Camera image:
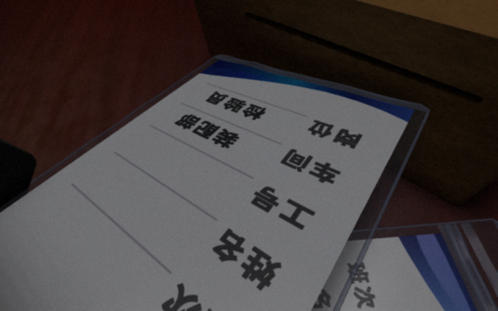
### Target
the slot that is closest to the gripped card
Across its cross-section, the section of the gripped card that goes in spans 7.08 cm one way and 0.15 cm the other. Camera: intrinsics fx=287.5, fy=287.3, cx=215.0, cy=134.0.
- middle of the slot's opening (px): [337, 47]
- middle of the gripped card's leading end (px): [303, 75]
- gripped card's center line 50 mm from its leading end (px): [200, 176]
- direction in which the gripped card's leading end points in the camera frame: [0.63, -0.57, 0.52]
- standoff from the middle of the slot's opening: 7.3 mm
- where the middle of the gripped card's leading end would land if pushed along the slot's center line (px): [316, 61]
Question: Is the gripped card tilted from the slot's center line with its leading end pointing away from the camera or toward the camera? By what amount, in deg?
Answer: away, 15.8°
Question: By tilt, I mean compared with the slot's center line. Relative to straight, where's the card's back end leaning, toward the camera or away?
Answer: It's leaning toward the camera.
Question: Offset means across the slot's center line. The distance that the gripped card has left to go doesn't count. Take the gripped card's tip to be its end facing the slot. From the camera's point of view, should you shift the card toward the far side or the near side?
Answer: The near side
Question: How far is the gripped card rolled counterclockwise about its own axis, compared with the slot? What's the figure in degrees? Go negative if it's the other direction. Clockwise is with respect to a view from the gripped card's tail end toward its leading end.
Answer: 6.3
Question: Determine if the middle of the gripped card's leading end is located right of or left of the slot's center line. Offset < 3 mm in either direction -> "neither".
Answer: neither
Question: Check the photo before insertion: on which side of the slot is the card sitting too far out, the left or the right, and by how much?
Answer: The left, 1.7 mm
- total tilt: 15.8°
